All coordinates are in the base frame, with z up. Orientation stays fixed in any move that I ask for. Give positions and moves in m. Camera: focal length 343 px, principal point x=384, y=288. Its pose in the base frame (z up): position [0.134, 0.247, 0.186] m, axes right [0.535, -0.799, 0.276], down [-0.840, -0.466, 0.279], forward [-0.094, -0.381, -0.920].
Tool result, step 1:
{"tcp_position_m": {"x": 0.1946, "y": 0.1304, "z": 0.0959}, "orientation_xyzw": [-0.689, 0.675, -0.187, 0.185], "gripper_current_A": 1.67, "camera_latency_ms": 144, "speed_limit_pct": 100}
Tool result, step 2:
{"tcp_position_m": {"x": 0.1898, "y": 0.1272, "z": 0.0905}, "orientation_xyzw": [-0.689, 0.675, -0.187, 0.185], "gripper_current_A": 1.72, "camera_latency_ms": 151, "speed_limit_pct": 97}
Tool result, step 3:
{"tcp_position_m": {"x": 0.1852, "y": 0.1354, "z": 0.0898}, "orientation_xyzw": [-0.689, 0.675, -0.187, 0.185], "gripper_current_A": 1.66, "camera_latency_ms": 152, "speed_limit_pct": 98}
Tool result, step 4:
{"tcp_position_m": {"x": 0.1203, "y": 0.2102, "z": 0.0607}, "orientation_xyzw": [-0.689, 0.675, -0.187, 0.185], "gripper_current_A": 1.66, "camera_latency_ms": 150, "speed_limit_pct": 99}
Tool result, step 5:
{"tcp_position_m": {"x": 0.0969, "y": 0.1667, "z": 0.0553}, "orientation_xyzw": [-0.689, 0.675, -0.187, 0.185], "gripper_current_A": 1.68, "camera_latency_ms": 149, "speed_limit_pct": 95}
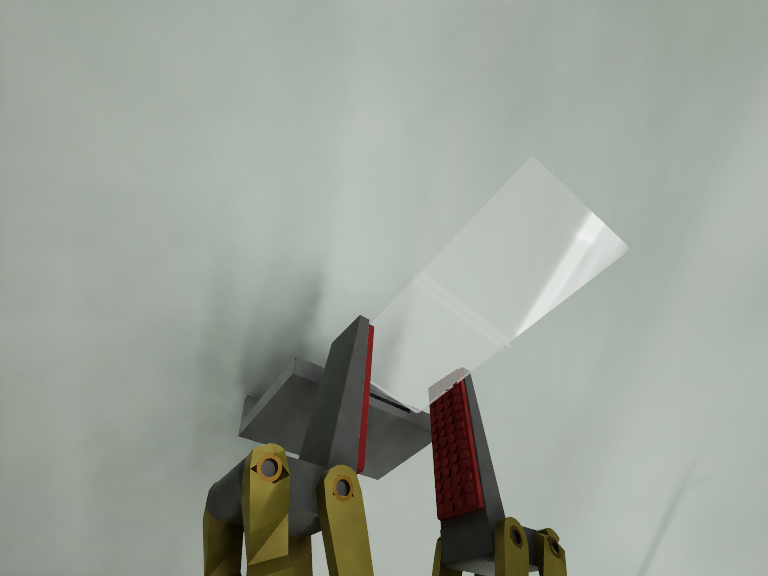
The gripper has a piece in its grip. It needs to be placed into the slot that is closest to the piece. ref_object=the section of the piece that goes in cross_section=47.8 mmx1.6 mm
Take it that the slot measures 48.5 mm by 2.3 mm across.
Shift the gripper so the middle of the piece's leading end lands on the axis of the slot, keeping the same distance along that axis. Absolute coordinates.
{"x": 0.0972, "y": 0.1653, "z": 0.0545}
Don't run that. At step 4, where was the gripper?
{"x": 0.1203, "y": 0.2102, "z": 0.0607}
